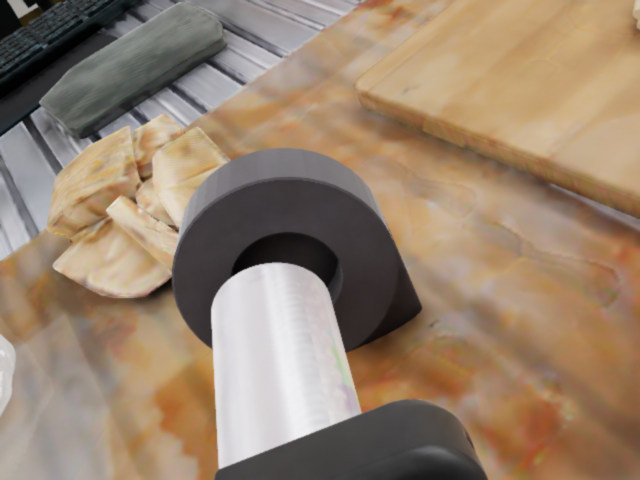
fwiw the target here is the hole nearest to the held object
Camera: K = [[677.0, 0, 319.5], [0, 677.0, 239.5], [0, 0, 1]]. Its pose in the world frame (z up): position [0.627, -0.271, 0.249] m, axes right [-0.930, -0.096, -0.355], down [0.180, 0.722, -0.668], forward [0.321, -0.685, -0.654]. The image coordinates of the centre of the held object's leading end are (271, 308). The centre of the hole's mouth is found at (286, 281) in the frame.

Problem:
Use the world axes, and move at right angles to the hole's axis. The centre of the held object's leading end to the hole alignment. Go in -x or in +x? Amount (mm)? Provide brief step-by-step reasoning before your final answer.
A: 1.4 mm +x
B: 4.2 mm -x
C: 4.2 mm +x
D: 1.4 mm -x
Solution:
Move right ≈ 6.2 mm, along [-0.92, -0.19, -0.35]
Move away from the camera ≈ 5.3 mm, along [0.28, 0.30, -0.91]
x: 6.2 × -0.92 + 5.3 × 0.28 = -4.2 mm
So: B
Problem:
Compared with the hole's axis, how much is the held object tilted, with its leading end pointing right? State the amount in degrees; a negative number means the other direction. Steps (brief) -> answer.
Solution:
Leading end at (271, 308)
50 mm back along its center line: (290, 425)
If it were straight, that would be at (276, 409)
The difference has a component of 12.1 px right
At about 3.56 px/mm, that's 12.1 / 3.56 = 3.4 mm
Its back end leans asin(3.4 / 50) = 4° that way, so its leading end points left
So: -4
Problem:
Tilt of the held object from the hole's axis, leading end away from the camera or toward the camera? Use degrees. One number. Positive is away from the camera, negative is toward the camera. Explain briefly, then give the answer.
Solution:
If it were straight, the held object would be seen about 34° from end-on
It's seen about 42° from end-on
Its back end leans 42 - 34 = 8° away from the camera, so its leading end points toward the camera
So: -8
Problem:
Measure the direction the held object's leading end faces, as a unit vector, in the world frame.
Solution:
[0.30, -0.95, -0.07]
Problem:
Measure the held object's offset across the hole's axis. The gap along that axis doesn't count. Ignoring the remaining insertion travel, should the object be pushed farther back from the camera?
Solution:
Yes.
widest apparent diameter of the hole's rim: 112 px
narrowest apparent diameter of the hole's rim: 95 px
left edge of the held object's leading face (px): (211, 315)
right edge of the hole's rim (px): (342, 277)
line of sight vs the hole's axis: 32 degrees
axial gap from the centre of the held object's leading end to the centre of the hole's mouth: 24.5 mm
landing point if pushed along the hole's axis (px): (269, 271)
